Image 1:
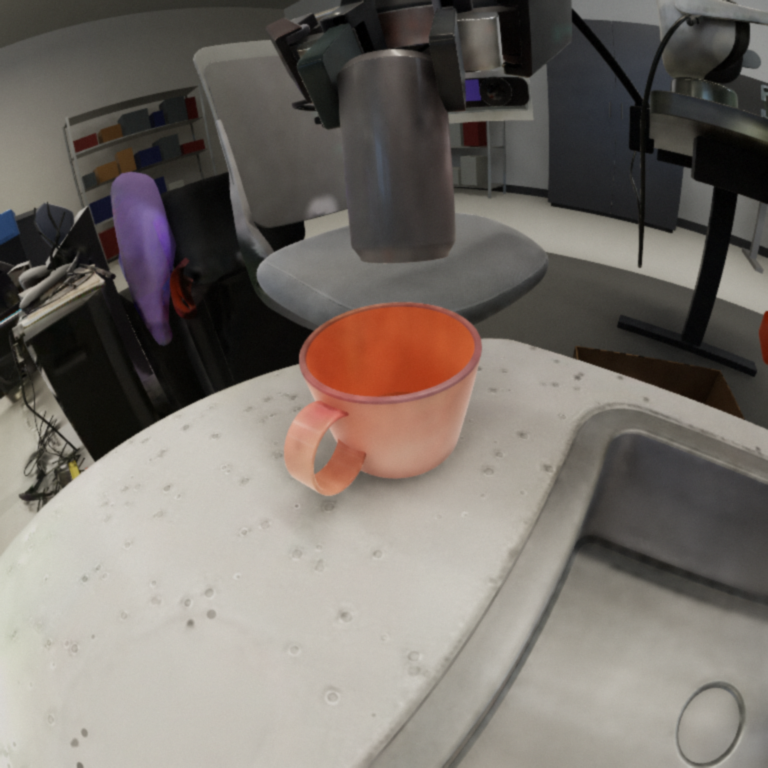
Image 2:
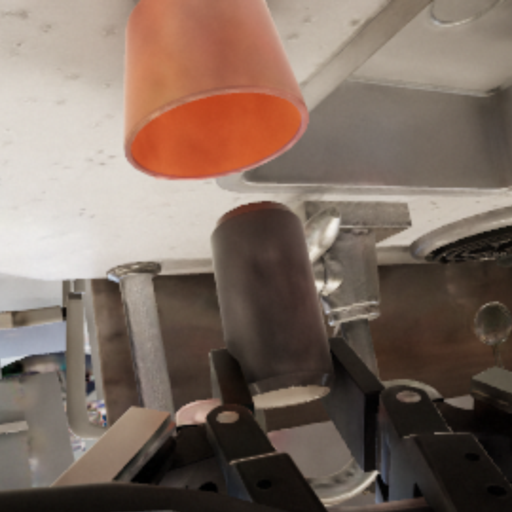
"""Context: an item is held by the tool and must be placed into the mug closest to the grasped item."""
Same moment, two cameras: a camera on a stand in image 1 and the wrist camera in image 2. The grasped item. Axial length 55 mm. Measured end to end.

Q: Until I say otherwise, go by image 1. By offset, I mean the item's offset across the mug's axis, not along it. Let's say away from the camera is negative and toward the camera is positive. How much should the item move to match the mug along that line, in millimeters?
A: -1.4 mm

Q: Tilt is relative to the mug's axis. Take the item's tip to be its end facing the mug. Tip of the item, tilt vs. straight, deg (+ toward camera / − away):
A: 11°

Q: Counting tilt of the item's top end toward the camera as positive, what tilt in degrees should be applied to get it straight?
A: 11°

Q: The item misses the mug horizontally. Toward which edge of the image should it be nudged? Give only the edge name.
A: left
